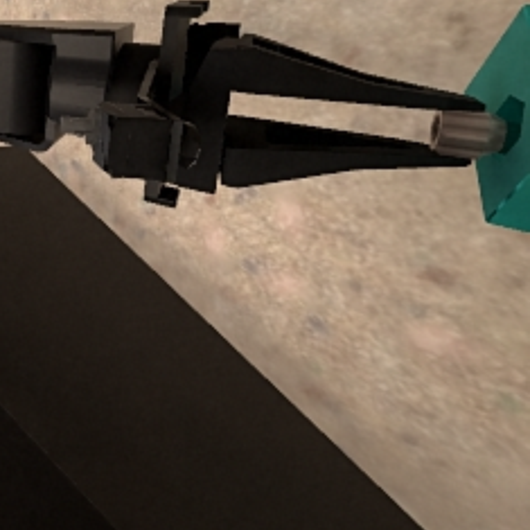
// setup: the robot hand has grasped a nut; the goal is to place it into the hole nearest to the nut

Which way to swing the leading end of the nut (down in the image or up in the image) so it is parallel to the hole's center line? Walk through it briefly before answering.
Leading end at (500, 135)
10 mm back along its center line: (457, 130)
If it were straight, that would be at (458, 129)
The difference has a component of 1.9 px down in the image
At about 2.5 px/mm, that's 1.9 / 2.5 = 0.8 mm
Its back end leans asin(0.8 / 10) = 5° that way, so its leading end points up in the image
Final answer: down
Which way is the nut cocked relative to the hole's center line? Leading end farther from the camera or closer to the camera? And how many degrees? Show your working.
If it were straight, the nut would be seen about 74° from end-on
It's seen about 80° from end-on
Its back end leans 80 - 74 = 6° farther from the camera, so its leading end points closer to the camera
Final answer: 6° closer
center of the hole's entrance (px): (504, 128)
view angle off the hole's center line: 74°
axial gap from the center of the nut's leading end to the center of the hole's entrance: 0.8 mm
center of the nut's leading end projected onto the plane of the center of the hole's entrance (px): (503, 136)
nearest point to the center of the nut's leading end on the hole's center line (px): (501, 127)
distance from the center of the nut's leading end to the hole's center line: 3.5 mm
